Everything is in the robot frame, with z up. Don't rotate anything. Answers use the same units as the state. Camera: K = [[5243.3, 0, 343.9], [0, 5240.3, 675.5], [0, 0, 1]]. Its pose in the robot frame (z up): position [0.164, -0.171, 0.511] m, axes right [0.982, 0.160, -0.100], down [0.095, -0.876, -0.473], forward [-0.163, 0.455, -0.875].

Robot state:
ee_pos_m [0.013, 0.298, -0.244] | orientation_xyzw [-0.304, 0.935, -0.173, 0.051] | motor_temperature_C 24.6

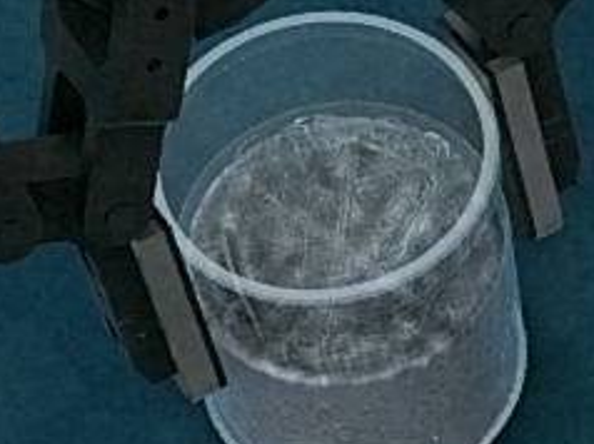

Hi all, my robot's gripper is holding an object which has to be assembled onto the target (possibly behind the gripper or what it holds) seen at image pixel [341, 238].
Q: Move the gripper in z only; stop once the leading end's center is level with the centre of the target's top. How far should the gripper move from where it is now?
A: [0.000, 0.000, -0.015]

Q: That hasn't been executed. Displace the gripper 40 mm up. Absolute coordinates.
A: [0.013, 0.298, -0.204]
